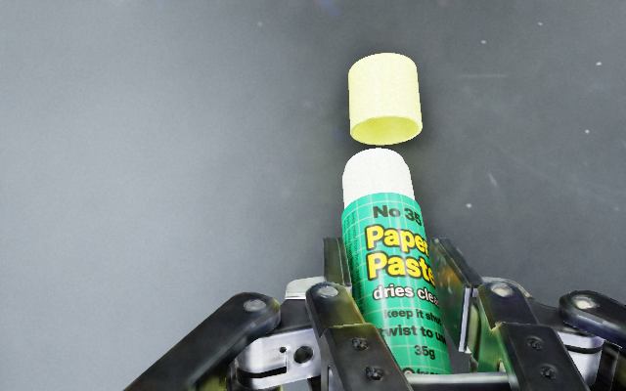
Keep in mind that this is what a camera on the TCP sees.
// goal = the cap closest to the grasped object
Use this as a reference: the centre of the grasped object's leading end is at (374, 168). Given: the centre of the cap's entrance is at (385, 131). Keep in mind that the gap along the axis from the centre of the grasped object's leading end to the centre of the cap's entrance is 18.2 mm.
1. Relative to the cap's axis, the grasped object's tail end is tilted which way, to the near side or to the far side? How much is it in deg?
near side, 21 deg

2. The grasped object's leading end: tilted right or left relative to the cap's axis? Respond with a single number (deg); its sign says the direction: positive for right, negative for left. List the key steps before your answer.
Leading end at (374, 168)
50 mm back along its center line: (388, 276)
If it were straight, that would be at (381, 291)
The difference has a component of 8.1 px right
At about 2.78 px/mm, that's 8.1 / 2.78 = 2.9 mm
Its tail end leans asin(2.9 / 50) = 3° that way, so its leading end points left
Answer: -3

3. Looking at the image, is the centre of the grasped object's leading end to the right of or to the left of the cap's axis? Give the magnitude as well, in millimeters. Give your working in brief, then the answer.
Leading end at (374, 168), cap at (385, 131)
Gap along the axis ≈ 18.2 mm
Pushed straight in, it lands at (372, 127)
Its miss has a component of 13.2 px left
Scale that way ≈ 2.37 px/mm
Offset = 13.2 / 2.37 = 5.6 mm
Answer: left, 5.6 mm

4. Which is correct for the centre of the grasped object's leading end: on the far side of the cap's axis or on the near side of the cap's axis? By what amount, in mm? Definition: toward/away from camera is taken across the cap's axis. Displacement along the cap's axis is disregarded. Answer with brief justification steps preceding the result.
Leading end at (374, 168), cap at (385, 131)
Gap along the axis ≈ 18.2 mm
Pushed straight in, it lands at (372, 127)
Its miss has a component of 4.3 px to the near side
Scale that way ≈ 0.98 px/mm
Offset = 4.3 / 0.98 = 4.4 mm
Answer: near side, 4.4 mm
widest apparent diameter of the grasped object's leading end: 61 px
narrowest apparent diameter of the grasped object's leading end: 40 px
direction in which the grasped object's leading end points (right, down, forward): [-0.01, -0.78, 0.62]
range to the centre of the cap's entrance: 20.7 cm
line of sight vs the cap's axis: 66 deg
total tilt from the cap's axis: 22 deg
